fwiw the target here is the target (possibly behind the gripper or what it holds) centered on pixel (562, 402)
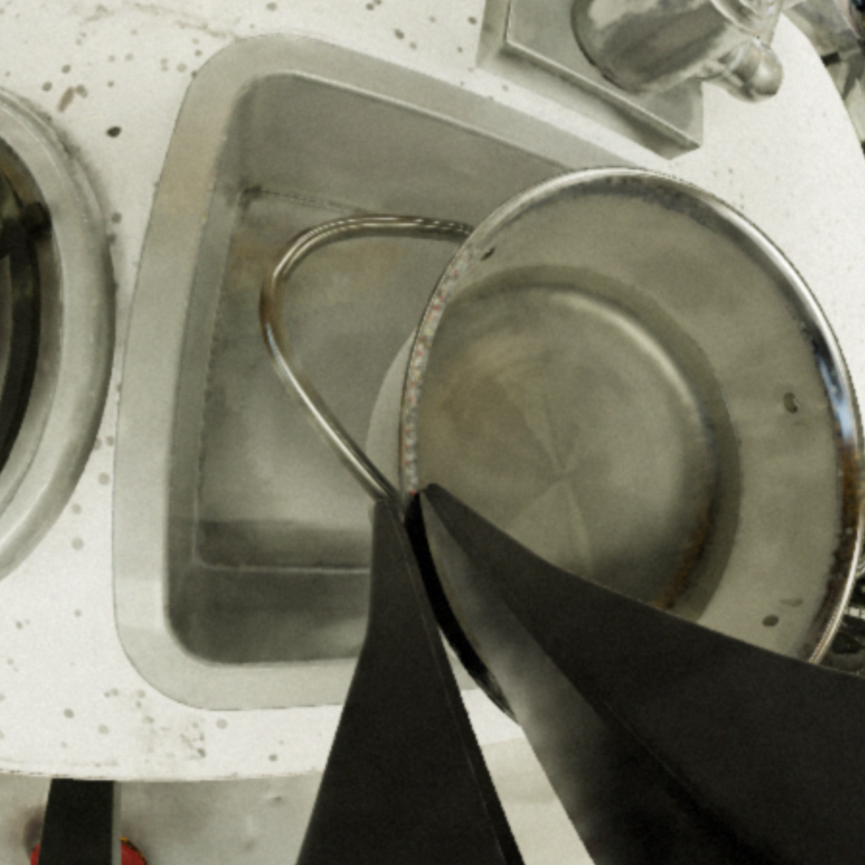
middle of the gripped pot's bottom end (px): [561, 478]
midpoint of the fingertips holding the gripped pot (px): [406, 506]
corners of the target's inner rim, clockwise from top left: [246, 64], [767, 263], [734, 606], [169, 663]
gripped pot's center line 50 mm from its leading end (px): [677, 460]
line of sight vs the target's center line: 38 degrees
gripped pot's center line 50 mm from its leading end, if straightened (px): [695, 505]
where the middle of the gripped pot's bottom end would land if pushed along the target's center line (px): [536, 473]

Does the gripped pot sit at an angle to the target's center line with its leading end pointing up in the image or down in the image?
down

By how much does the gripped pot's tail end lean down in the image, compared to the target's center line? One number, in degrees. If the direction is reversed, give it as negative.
-11

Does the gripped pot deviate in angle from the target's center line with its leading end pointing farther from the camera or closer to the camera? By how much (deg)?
farther, 8 degrees

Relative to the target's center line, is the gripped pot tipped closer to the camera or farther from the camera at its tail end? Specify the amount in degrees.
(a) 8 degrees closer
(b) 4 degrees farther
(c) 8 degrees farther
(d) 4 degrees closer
a

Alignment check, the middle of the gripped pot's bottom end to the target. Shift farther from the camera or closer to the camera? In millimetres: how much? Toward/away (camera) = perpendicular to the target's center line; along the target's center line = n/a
farther, 7 mm

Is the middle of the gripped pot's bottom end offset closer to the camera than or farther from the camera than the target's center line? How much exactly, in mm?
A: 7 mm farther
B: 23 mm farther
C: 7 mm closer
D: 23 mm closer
C

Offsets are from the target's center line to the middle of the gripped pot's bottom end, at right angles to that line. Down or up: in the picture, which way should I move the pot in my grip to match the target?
up
